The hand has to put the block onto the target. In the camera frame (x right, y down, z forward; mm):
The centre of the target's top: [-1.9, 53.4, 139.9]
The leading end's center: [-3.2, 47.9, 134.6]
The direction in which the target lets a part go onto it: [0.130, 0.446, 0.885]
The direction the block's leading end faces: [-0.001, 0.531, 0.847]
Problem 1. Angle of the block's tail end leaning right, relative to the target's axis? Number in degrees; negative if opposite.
+7

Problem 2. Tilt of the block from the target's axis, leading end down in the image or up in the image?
Down

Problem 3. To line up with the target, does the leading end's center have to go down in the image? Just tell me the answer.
Yes

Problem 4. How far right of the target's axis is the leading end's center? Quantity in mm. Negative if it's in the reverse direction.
0
